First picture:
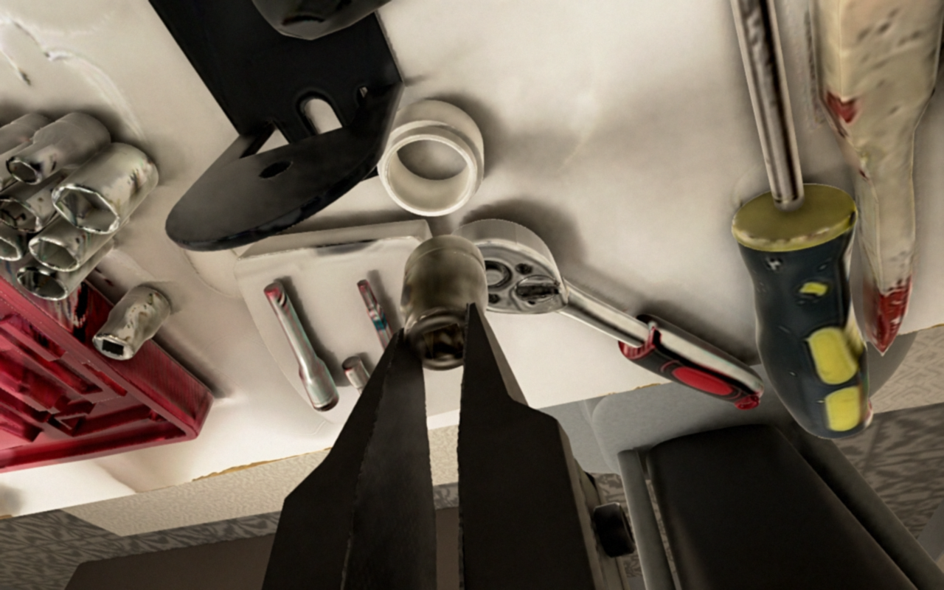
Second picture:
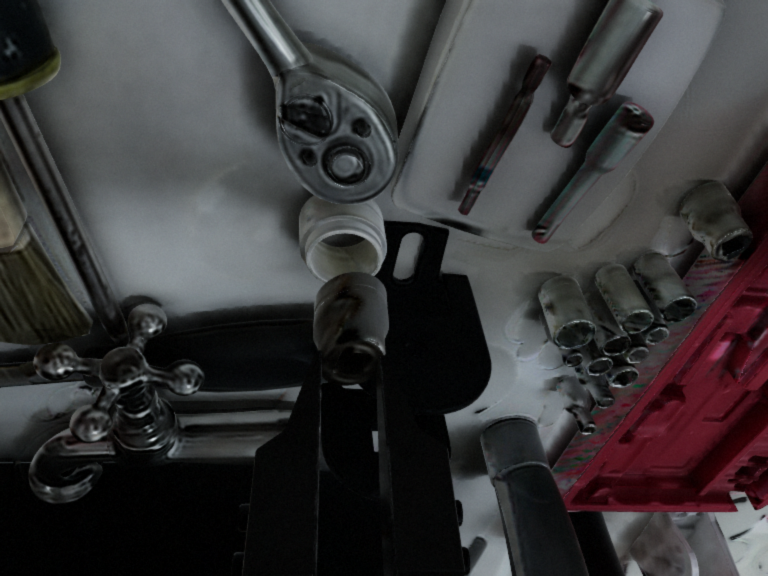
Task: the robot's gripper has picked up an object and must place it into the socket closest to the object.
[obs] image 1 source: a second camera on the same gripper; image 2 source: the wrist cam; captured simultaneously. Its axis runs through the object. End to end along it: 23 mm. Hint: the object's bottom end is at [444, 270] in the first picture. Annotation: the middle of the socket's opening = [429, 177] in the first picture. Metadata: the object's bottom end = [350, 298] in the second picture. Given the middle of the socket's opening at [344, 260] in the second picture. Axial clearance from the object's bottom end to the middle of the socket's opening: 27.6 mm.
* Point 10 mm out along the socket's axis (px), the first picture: [426, 197]
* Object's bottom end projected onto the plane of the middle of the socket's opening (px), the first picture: [449, 205]
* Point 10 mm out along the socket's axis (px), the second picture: [346, 281]
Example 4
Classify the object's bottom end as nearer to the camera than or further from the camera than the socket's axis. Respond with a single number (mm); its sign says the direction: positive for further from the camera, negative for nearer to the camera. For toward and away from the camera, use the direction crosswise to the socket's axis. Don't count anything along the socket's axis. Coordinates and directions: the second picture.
-10
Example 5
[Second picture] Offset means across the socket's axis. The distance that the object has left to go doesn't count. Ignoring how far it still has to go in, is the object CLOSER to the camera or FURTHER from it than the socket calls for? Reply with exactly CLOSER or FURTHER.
CLOSER
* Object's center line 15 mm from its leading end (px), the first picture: [447, 318]
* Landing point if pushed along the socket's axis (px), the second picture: [342, 235]
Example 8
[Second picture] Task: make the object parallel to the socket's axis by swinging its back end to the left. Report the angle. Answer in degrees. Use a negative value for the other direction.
-4
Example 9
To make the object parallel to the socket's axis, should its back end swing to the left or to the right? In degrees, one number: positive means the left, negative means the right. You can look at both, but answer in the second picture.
-4
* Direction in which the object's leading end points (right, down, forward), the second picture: [-0.05, -0.65, 0.76]
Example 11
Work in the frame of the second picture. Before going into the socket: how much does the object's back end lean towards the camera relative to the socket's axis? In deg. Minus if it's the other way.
+2
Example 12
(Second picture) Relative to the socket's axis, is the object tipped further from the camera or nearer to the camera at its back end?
Nearer
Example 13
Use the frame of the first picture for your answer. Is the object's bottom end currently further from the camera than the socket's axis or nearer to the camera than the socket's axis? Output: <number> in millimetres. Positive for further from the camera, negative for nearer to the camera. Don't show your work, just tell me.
+7
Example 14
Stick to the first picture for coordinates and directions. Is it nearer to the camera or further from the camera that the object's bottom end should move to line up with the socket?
Nearer
